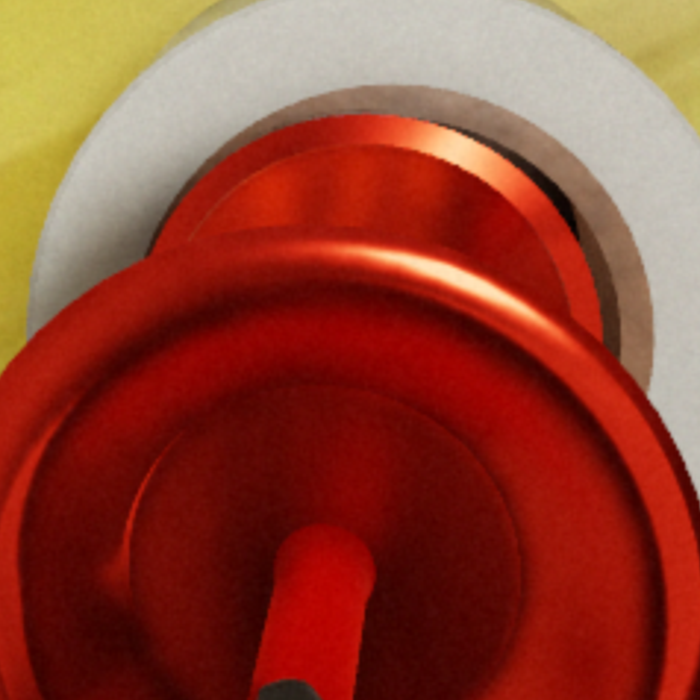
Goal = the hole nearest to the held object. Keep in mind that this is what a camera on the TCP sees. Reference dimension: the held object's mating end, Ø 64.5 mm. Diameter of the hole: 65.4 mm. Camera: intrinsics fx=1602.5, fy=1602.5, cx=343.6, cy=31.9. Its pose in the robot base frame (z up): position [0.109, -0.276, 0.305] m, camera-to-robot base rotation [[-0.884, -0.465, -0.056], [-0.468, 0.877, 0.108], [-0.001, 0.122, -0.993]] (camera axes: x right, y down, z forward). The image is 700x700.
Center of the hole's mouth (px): (392, 343)
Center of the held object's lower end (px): (367, 338)
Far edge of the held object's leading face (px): (383, 556)
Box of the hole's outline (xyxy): [165, 118, 620, 559]
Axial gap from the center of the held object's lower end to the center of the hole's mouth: 5.6 mm
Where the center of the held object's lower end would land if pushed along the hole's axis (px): (367, 326)

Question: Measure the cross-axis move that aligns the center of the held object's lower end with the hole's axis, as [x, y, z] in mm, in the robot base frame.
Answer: [-4.4, 0.5, 0.0]

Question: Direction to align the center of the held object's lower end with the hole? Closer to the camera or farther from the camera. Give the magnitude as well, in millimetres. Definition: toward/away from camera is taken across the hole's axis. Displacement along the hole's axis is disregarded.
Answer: Farther, 2.7 mm

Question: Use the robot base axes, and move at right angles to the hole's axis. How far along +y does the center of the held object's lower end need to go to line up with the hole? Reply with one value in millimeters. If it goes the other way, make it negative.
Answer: 0.5

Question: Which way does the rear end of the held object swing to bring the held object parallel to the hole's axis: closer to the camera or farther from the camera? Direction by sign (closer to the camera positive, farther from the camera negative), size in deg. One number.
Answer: 1

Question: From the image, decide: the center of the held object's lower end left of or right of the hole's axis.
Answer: Left

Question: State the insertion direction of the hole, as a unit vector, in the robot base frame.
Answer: [0.00, 0.00, -1.00]

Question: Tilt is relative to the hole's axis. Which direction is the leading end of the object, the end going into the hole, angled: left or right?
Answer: right

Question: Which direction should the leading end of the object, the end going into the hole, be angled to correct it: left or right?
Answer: left

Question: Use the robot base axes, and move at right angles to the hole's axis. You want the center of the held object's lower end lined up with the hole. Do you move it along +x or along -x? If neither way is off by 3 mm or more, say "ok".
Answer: -x
